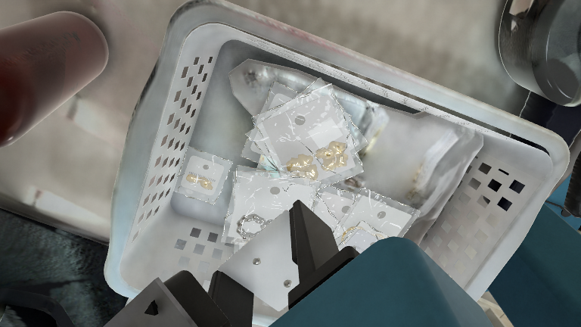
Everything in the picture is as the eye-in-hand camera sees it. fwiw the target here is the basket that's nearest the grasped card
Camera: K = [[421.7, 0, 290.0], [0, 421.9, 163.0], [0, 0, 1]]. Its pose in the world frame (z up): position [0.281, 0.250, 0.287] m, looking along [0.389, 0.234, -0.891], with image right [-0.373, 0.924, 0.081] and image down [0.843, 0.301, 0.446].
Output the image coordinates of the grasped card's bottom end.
(282, 263)
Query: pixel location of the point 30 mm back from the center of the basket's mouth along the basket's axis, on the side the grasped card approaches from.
(340, 252)
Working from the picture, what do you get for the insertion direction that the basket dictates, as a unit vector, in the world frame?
[0.00, 0.00, -1.00]
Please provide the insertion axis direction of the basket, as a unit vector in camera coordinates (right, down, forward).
[-0.08, -0.45, 0.89]
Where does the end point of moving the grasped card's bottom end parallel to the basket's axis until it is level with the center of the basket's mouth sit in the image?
(277, 211)
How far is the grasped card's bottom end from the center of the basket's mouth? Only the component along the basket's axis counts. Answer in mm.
48.4 mm
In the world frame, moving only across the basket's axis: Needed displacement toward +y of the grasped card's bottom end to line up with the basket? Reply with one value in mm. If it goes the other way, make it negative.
35.2
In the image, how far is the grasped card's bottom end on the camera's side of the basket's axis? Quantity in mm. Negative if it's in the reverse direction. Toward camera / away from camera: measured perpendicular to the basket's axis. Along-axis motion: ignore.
15.7
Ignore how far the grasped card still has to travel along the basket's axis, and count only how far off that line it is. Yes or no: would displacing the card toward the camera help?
No
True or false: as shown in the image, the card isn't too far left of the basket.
False
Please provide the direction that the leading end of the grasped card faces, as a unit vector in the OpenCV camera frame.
[-0.08, -0.45, 0.89]
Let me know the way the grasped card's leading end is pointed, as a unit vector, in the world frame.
[-0.01, 0.00, -1.00]
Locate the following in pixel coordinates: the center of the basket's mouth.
(331, 221)
